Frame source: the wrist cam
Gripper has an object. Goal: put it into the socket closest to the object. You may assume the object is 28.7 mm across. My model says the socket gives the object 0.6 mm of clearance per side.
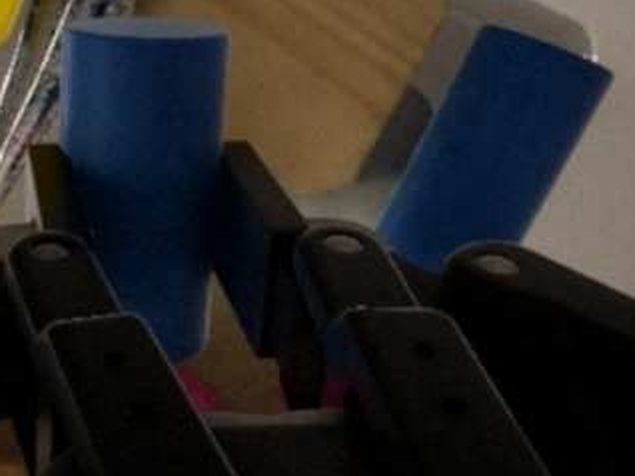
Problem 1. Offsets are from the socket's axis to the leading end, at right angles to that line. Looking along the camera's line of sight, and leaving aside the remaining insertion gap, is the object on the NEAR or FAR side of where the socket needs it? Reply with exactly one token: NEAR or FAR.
FAR
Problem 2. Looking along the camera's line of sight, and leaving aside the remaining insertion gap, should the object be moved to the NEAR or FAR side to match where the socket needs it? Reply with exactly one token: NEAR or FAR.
NEAR
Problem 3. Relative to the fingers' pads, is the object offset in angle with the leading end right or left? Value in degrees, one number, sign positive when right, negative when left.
-1
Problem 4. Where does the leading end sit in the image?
(129, 334)
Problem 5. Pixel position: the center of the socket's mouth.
(124, 397)
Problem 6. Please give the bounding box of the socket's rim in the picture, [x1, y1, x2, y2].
[44, 360, 206, 441]
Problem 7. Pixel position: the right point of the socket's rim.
(206, 405)
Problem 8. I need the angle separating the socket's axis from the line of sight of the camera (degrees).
61
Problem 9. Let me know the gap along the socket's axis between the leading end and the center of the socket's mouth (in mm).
12
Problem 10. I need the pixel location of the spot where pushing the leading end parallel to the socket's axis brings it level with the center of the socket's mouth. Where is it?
(125, 392)
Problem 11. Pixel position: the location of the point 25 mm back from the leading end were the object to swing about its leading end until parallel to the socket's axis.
(136, 206)
